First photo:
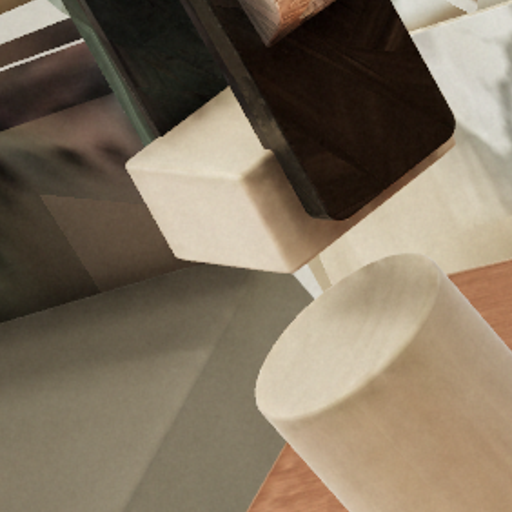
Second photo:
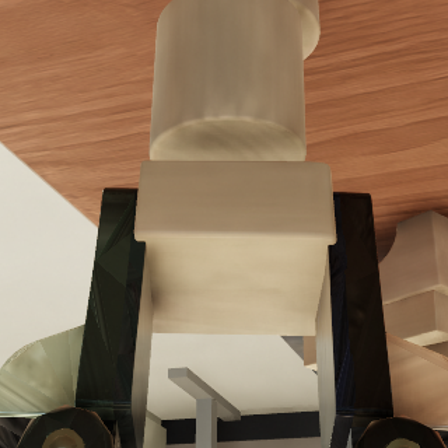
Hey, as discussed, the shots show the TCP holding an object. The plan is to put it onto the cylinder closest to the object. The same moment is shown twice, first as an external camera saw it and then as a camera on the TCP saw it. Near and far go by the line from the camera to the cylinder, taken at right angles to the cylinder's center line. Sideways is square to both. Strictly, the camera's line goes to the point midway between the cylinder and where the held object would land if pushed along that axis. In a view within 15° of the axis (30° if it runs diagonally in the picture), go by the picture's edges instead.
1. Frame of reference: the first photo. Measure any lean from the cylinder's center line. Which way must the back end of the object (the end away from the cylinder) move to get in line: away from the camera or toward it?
Toward it
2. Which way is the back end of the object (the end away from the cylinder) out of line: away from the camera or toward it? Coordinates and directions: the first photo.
Away from the camera
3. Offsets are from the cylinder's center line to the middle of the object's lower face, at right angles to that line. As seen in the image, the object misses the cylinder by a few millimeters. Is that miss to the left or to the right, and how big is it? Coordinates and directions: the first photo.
To the right, 8.3 mm
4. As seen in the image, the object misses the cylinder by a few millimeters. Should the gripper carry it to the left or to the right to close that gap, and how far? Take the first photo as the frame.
To the left, 8.3 mm
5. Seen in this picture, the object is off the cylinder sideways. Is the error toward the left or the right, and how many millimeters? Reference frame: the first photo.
Toward the right, 8.3 mm
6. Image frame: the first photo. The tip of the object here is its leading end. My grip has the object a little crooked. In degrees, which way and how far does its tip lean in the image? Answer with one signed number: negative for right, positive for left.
11°
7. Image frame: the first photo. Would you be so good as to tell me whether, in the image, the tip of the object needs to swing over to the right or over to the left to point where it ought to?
It needs to swing 11° over to the right.
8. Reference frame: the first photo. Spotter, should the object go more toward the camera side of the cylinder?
Yes
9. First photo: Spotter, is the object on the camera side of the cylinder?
No
